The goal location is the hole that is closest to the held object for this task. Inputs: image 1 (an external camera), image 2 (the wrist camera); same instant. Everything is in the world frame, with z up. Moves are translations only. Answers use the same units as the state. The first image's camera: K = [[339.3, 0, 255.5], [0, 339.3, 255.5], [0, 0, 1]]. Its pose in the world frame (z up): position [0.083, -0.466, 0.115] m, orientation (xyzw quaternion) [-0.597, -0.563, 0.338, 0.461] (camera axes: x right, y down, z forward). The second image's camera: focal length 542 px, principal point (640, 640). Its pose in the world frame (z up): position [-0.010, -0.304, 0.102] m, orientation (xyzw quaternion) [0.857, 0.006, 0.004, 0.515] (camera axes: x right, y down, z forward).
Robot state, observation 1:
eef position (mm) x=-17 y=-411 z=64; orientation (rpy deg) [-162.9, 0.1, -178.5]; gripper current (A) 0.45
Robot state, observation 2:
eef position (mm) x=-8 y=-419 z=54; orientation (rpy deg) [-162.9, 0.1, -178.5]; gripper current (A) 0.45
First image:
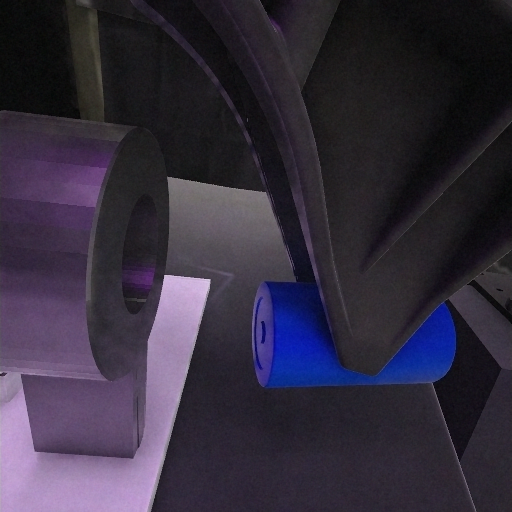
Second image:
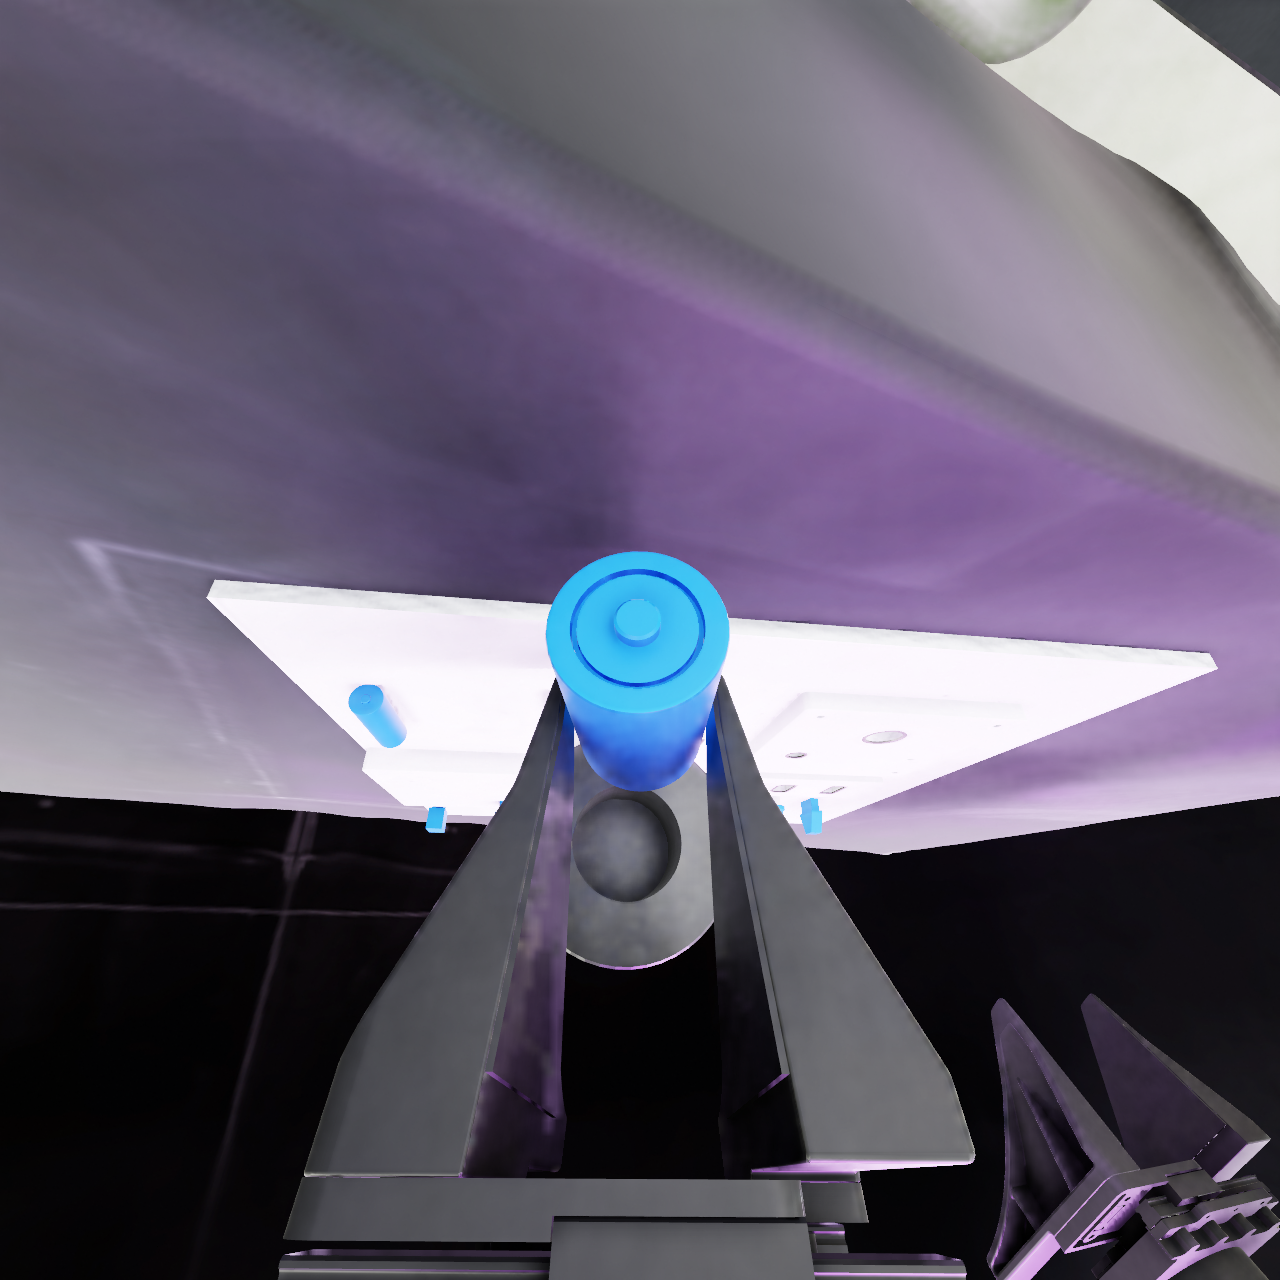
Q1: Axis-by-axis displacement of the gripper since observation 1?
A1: x=9 y=-8 z=-10
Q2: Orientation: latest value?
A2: [-162.9, 0.1, -178.5]
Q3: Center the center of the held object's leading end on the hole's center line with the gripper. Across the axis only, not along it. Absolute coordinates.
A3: x=-7 y=-419 z=77
